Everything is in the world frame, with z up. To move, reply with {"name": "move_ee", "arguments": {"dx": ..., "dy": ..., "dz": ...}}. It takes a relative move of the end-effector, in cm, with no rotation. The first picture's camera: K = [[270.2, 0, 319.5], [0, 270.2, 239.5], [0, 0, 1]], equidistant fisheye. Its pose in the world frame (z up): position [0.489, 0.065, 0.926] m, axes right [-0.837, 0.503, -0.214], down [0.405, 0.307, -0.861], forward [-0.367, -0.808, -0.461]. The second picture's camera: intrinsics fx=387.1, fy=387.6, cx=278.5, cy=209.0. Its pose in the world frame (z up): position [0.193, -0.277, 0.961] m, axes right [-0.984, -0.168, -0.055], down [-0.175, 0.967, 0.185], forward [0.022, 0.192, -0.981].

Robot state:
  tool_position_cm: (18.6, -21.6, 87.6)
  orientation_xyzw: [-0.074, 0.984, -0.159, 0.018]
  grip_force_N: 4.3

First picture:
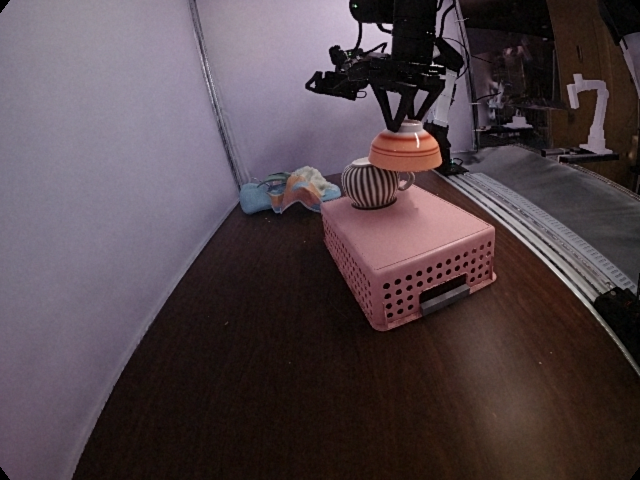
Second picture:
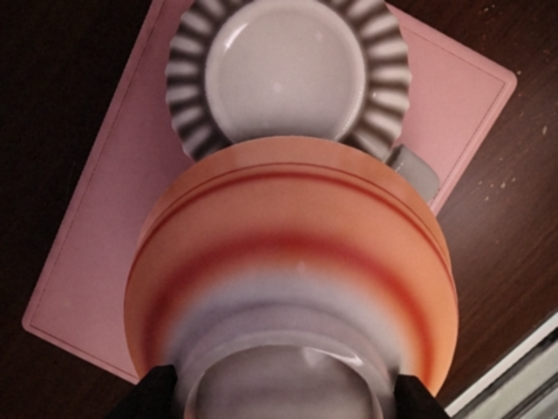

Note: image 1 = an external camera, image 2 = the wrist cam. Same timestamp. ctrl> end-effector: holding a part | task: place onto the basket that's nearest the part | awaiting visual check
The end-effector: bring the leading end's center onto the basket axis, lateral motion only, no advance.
{"name": "move_ee", "arguments": {"dx": 2.9, "dy": -0.8, "dz": 0.0}}

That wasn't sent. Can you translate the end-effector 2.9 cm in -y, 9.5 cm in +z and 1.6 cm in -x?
{"name": "move_ee", "arguments": {"dx": -1.6, "dy": -2.9, "dz": 9.5}}
